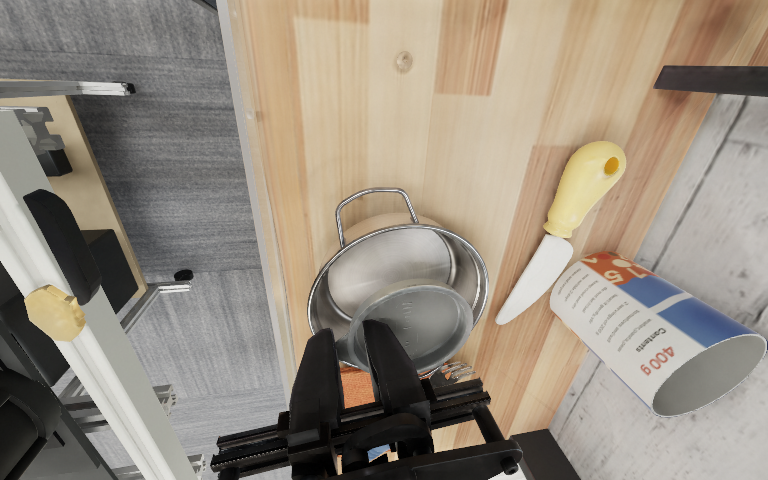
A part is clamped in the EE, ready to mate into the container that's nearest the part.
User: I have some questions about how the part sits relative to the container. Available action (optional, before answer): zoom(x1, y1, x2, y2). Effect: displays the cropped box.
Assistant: zoom(250, 100, 580, 430)
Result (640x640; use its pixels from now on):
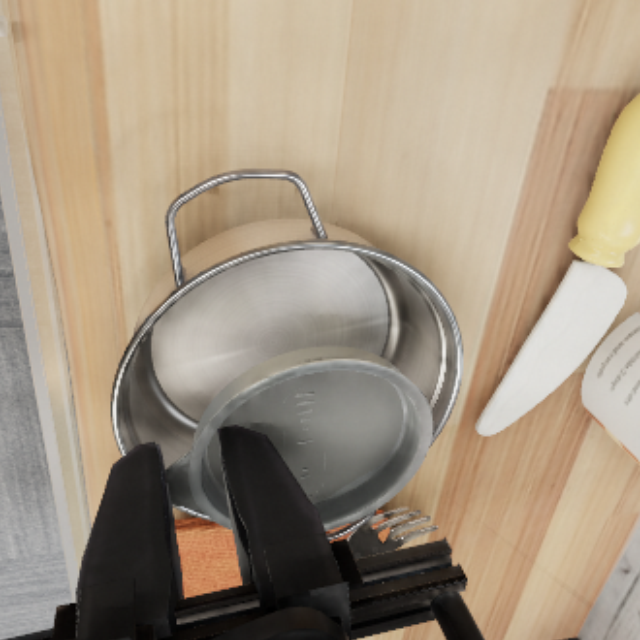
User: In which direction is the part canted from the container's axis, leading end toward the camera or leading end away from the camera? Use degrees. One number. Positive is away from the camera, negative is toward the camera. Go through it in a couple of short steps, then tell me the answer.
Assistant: If it were straight, the part would be seen about 46° from end-on
It's seen about 50° from end-on
Its tail end leans 50 - 46 = 4° away from the camera, so its leading end points toward the camera
Final answer: -4
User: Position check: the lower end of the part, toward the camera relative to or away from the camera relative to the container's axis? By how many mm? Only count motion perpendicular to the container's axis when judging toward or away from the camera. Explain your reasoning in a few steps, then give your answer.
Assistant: Leading end at (305, 435), container at (296, 405)
Gap along the axis ≈ 6.0 mm
Pushed straight in, it lands at (300, 419)
Its miss has a component of 15.0 px away from the camera
Scale that way ≈ 2.71 px/mm
Offset = 15.0 / 2.71 = 5.5 mm
Final answer: away, 5.5 mm
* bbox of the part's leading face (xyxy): [192, 344, 413, 508]
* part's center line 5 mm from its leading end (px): (311, 449)
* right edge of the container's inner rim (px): (457, 346)
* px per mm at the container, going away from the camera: 2.8
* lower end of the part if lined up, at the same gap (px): (301, 420)
